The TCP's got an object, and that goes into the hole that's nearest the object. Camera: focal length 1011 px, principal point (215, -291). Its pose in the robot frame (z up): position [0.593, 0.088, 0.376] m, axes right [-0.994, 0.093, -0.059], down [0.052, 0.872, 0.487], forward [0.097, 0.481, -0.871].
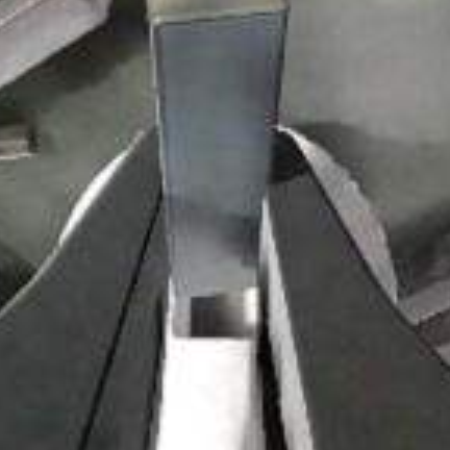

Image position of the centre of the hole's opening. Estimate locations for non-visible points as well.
(218, 286)
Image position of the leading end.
(212, 247)
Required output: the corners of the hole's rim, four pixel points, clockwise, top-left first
(176, 237), (263, 237), (264, 339), (171, 338)
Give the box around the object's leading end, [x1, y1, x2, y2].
[164, 196, 262, 302]
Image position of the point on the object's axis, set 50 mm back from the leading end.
(212, 21)
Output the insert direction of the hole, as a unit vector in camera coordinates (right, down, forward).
[0.11, 0.71, 0.69]
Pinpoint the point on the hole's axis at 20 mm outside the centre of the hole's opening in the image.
(200, 229)
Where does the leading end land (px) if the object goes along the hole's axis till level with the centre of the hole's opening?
(225, 290)
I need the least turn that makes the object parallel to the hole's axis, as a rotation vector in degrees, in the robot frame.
[-1, 2, 6]
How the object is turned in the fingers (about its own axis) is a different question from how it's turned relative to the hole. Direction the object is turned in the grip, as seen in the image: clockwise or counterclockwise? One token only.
counterclockwise
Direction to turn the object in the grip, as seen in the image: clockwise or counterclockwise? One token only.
clockwise
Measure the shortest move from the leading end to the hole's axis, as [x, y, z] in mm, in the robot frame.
[0.9, -0.1, -0.4]
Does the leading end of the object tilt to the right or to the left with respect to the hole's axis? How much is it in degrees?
left, 6 degrees
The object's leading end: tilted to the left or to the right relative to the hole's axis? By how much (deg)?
left, 6 degrees
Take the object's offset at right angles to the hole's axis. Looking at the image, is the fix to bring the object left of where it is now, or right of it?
The fix is to bring it left.
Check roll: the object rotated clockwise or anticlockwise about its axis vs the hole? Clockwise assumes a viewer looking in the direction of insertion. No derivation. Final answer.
anticlockwise
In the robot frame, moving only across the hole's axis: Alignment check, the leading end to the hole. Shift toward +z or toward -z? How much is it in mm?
-z, 0.4 mm
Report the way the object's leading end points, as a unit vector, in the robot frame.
[0.11, 0.96, -0.25]
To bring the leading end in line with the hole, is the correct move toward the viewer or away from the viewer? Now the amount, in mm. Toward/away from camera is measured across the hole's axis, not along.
away, 0.7 mm
